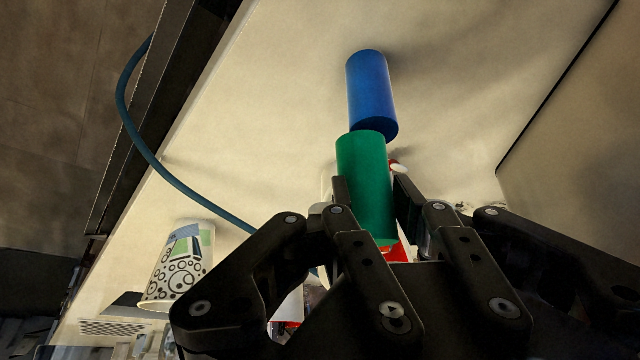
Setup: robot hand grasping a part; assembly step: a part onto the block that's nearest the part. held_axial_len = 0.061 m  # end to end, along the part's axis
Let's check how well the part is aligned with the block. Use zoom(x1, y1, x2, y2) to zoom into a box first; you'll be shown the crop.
zoom(290, 80, 470, 260)
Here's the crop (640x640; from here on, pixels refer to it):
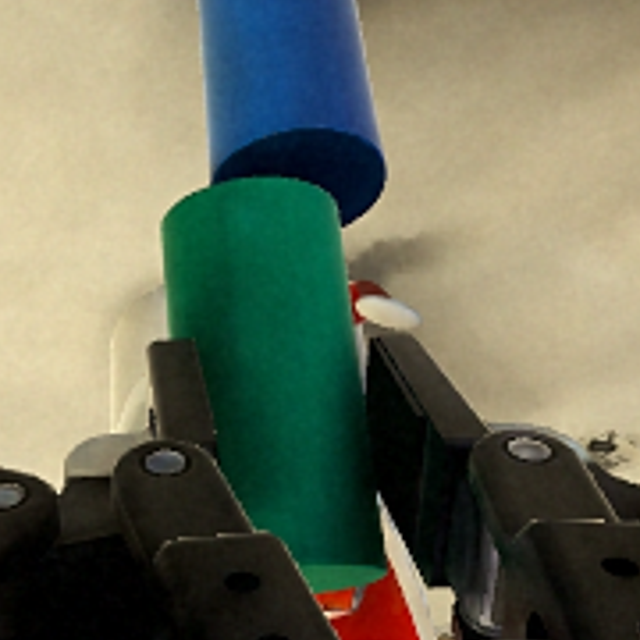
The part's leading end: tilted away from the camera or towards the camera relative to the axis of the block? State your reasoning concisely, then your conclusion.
If it were straight, the part would be seen about 52° from end-on
It's seen about 63° from end-on
Its back end leans 63 - 52 = 11° away from the camera, so its leading end points towards the camera
So: towards
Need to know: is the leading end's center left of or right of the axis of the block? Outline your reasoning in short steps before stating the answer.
Leading end at (248, 219), block at (298, 189)
Gap along the axis ≈ 5.5 mm
Pushed straight on, it lands at (245, 194)
Its miss has a component of 52.5 px left
Scale that way ≈ 5.96 px/mm
Offset = 52.5 / 5.96 = 8.8 mm
So: left
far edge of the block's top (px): (302, 242)
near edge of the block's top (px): (293, 128)
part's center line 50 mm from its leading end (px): (279, 512)
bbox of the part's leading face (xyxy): [160, 174, 337, 257]
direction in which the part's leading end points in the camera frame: [-0.05, -0.93, 0.35]
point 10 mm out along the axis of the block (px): (303, 235)
